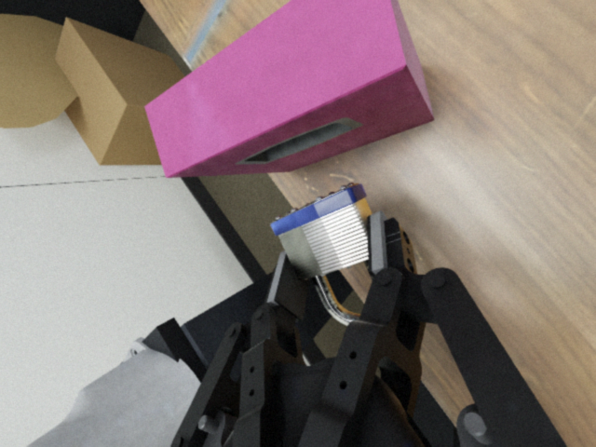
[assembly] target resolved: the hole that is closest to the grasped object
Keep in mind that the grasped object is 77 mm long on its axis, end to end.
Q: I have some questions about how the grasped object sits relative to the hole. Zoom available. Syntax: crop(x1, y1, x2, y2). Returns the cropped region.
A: crop(190, 80, 450, 340)
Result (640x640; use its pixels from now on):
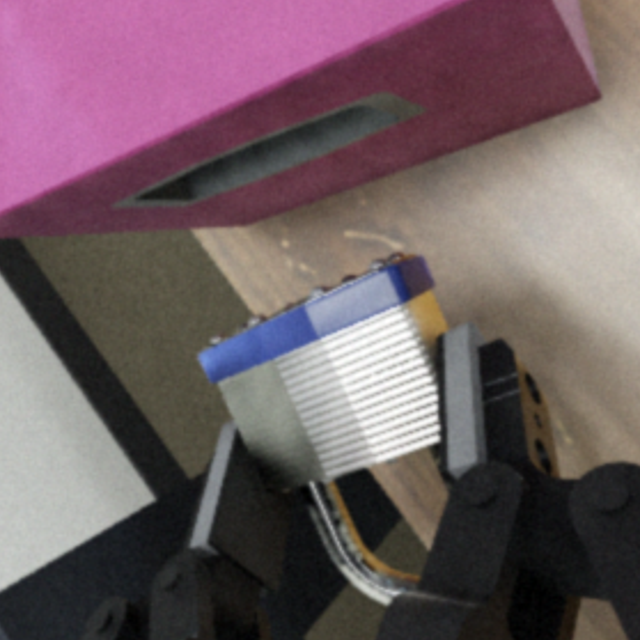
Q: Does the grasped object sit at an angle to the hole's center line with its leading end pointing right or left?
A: Left
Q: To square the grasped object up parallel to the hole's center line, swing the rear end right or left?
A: Left
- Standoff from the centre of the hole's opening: 30 mm
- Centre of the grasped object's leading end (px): (301, 295)
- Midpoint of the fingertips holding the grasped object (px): (359, 412)
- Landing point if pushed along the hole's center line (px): (266, 163)
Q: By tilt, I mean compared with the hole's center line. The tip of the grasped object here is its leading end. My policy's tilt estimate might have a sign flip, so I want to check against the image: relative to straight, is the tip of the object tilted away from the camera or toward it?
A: The tip is tilted away from the camera.
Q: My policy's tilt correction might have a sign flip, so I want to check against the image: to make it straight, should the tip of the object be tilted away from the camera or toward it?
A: The tip should be tilted toward the camera.
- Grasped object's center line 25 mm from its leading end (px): (347, 398)
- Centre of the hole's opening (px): (263, 160)
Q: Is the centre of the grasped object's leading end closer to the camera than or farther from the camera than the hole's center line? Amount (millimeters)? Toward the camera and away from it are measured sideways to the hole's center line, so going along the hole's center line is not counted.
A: Can't tell exactly from this view: probably between 3 mm closer and 7 mm farther. A closer look or another angle would help.
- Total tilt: 9°
